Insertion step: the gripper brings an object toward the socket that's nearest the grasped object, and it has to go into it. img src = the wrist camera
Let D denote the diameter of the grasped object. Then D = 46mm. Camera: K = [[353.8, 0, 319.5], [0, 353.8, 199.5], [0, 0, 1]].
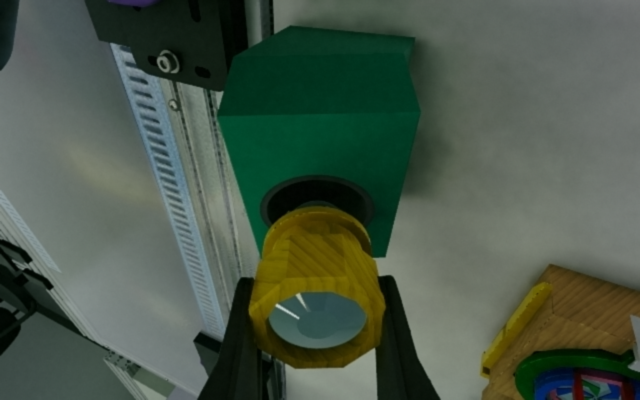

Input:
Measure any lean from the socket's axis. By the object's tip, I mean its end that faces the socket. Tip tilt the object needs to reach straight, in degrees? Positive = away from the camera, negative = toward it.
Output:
-21°

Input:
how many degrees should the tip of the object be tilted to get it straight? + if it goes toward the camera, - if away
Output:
+21°
